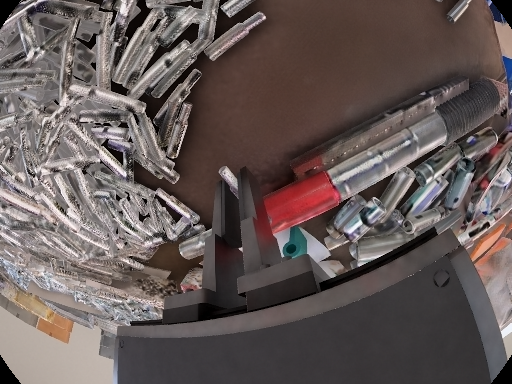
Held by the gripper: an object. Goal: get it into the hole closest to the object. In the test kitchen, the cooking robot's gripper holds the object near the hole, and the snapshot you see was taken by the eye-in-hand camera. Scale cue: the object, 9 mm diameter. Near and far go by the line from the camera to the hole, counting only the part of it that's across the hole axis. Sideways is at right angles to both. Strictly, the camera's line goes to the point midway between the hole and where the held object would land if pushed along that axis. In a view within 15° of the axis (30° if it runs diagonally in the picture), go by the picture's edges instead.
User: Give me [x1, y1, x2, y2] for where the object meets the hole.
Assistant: [230, 190, 330, 290]
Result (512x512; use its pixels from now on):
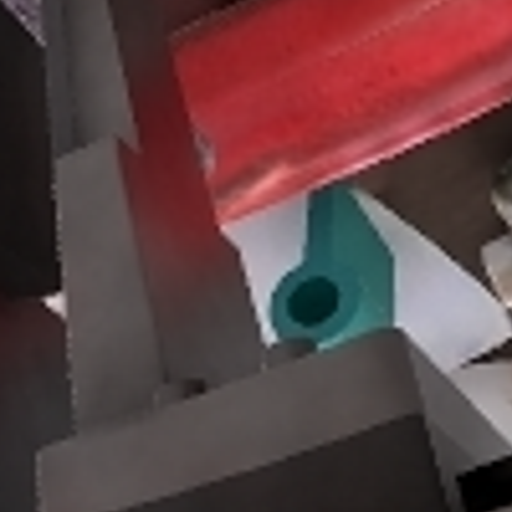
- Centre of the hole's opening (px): [313, 301]
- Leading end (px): [189, 166]
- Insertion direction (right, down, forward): [0.49, 0.64, 0.60]
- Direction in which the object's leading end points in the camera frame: [0.50, 0.64, 0.58]
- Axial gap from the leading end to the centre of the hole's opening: 48.2 mm
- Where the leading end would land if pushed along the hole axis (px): [312, 312]
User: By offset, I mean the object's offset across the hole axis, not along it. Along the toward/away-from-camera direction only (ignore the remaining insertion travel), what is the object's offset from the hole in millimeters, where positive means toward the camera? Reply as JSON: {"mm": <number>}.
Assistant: {"mm": 1.7}
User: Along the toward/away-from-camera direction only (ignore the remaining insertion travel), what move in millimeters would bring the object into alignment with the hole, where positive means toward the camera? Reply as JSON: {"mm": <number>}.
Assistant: {"mm": -1.7}
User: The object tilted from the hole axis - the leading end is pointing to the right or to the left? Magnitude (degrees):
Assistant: Unclear from this view: somewhere between 13° left and 28° right. A closer look or another angle would help.
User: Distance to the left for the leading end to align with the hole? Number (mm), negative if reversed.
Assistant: -1.4
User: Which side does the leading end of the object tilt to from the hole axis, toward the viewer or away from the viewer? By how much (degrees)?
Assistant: Unclear from this view: probably between 37° toward and 5° away. I'd look again from closer, or from another side.
